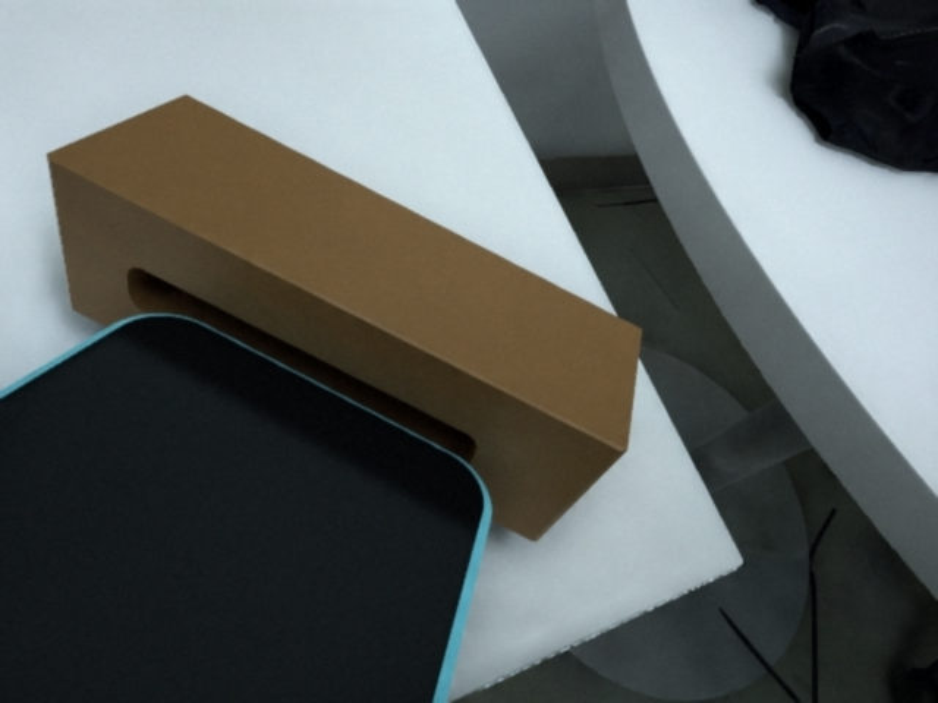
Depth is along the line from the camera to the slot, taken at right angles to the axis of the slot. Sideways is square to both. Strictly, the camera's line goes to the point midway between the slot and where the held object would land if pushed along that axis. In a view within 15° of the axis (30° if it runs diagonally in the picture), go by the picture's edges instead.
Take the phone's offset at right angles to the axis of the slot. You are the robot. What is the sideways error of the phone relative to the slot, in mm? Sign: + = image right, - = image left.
+6.9 mm
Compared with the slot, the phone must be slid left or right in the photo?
Left
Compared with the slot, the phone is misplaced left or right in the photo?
Right
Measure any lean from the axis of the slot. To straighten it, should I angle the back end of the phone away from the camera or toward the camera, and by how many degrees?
Away from the camera, 12 degrees
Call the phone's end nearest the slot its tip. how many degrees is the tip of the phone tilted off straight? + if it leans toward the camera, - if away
-12°
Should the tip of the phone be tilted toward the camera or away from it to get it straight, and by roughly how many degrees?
Toward the camera, 12°
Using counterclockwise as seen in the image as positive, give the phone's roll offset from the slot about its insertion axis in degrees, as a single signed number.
-2
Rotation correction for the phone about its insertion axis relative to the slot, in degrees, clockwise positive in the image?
-2
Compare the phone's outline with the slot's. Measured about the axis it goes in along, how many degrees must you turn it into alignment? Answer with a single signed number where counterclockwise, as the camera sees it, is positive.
+2 degrees
